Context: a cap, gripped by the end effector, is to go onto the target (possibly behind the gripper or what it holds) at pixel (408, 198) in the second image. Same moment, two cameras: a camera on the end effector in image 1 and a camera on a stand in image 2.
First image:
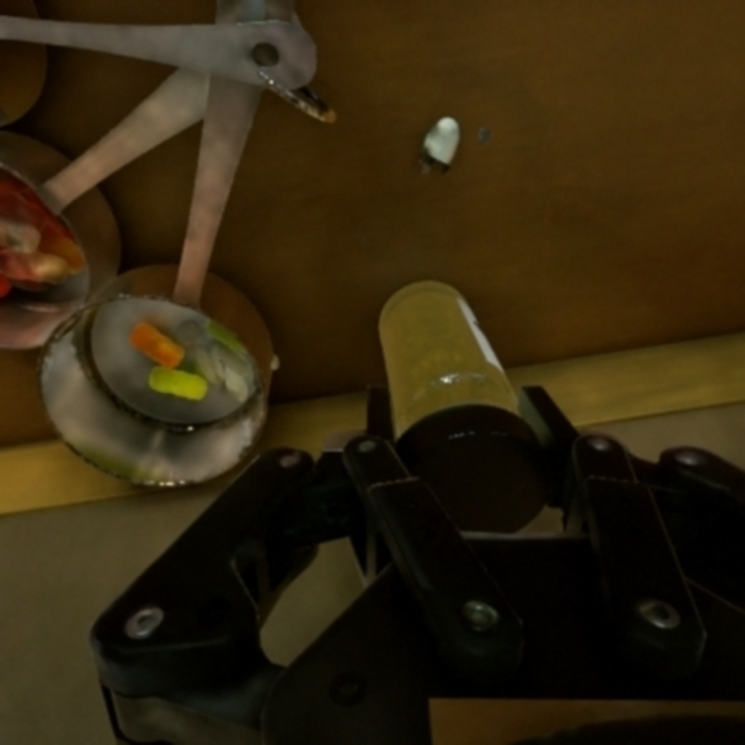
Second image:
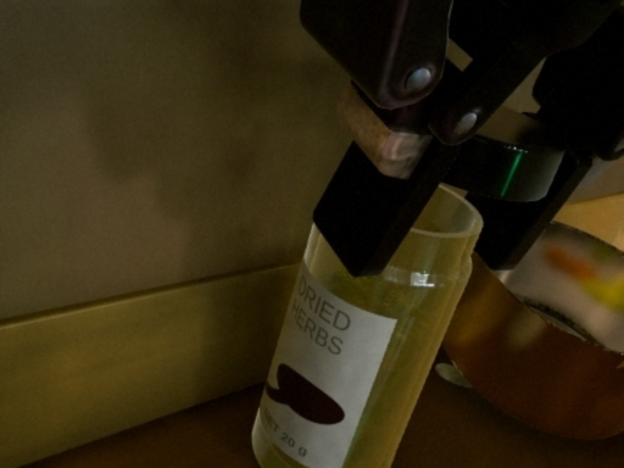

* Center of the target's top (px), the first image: (467,448)
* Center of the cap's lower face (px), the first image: (463,464)
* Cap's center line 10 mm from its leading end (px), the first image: (470,490)
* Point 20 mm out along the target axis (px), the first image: (483,494)
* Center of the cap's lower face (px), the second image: (456,159)
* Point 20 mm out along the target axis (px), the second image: (435,123)
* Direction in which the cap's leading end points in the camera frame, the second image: [-0.28, 0.87, 0.41]
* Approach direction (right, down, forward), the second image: [-0.26, 0.86, 0.43]
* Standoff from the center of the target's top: 13.5 mm
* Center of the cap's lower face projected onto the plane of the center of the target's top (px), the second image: (437,209)
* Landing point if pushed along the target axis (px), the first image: (453,434)
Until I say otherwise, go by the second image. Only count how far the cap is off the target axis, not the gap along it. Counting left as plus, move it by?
7.7 mm
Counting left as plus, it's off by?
-7.7 mm
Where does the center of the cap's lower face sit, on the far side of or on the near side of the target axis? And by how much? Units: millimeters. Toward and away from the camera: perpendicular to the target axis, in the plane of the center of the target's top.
0.2 mm to the near side
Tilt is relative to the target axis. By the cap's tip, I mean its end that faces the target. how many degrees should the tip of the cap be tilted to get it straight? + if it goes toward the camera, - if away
-1.7°
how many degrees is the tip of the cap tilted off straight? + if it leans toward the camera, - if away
+1.7°
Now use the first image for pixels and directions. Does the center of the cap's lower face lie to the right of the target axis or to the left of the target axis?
Left
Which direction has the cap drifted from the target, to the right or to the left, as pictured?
It has drifted to the left.
